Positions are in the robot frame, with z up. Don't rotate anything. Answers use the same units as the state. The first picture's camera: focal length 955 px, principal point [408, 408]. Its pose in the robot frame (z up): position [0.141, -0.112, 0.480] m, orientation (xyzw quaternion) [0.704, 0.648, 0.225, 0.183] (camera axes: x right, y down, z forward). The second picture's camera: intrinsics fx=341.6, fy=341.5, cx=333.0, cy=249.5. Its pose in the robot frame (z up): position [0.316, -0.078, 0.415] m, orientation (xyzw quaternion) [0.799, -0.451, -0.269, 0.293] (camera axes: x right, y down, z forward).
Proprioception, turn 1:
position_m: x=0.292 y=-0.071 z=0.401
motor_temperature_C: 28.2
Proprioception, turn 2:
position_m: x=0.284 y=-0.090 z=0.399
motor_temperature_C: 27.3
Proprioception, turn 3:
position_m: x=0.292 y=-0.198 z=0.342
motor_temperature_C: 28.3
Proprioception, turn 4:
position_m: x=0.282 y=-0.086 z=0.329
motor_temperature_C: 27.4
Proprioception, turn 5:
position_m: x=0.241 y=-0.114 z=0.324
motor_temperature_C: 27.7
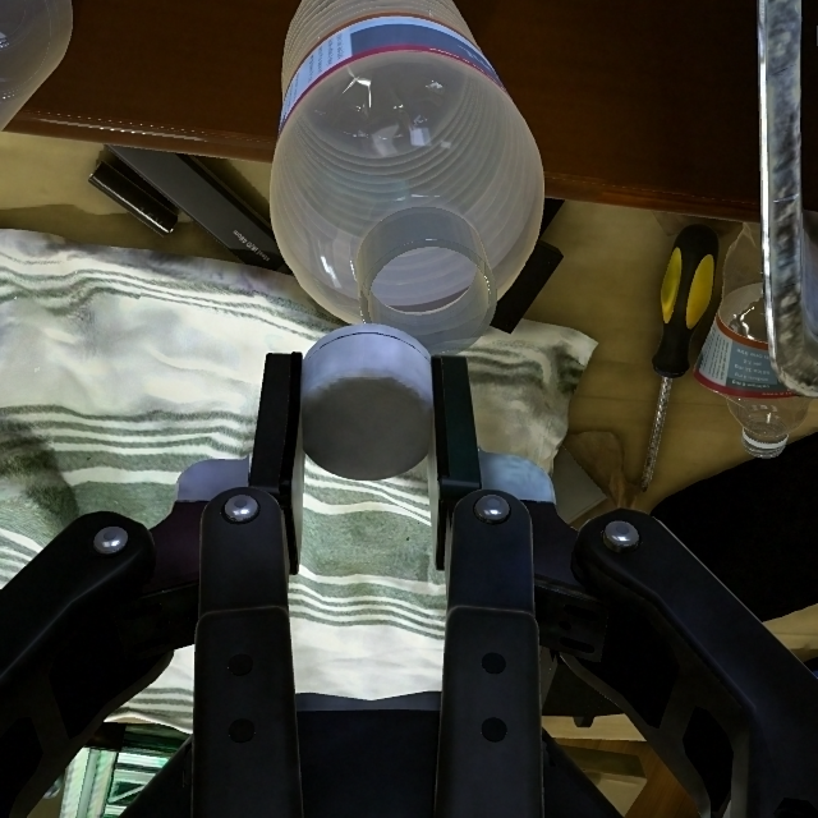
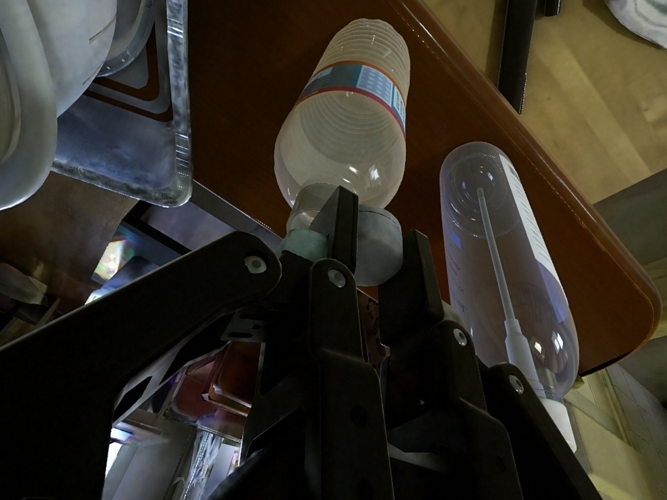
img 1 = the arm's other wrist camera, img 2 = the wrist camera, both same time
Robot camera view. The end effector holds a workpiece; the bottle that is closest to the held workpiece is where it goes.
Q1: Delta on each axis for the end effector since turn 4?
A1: x=-0.041 y=-0.028 z=-0.005
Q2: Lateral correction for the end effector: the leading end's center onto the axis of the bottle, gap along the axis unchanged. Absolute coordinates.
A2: x=0.227 y=-0.101 z=0.324
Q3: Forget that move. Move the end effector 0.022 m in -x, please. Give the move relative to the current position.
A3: x=-0.022 y=0.000 z=0.000
